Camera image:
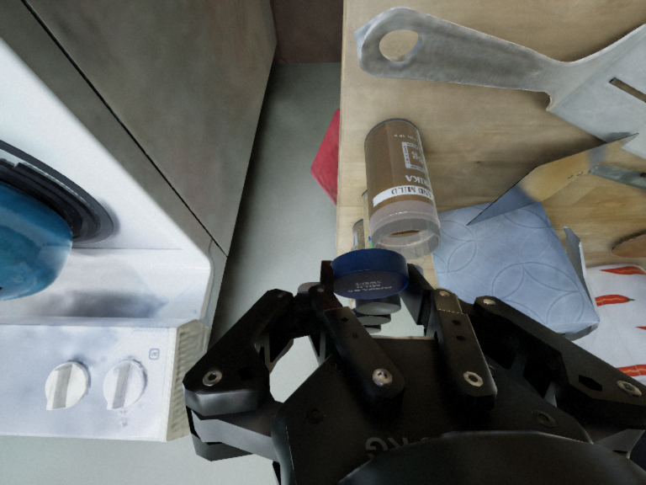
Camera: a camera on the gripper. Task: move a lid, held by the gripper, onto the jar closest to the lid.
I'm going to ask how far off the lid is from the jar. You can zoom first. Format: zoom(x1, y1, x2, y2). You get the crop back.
zoom(230, 150, 500, 420)
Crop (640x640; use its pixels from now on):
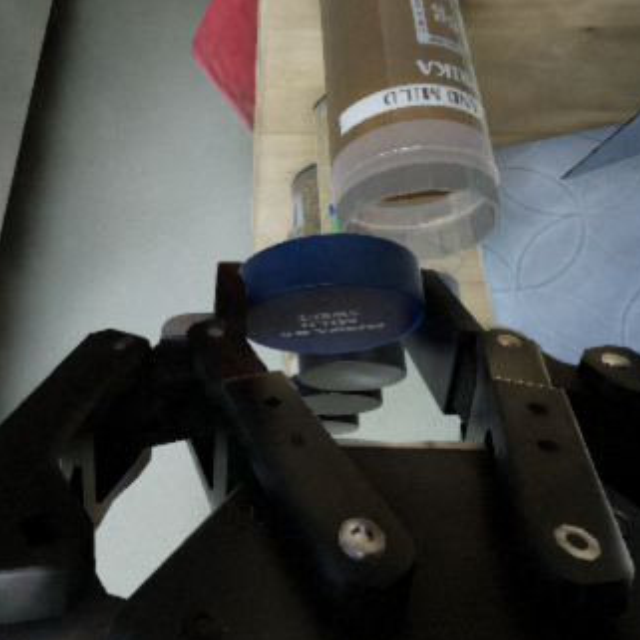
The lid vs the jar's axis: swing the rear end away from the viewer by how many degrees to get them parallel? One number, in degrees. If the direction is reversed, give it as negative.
1
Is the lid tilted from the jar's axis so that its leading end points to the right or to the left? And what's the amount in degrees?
2 deg left
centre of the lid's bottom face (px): [325, 277]
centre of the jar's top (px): [418, 229]
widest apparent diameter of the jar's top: 163 px
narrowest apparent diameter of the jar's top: 72 px
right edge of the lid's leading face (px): [419, 267]
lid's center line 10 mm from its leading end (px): [329, 312]
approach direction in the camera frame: [0.02, -0.87, 0.49]
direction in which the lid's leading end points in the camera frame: [0.00, -0.85, 0.52]
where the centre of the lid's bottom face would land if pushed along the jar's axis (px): [322, 236]
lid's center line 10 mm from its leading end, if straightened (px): [328, 312]
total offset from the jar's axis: 25.6 mm
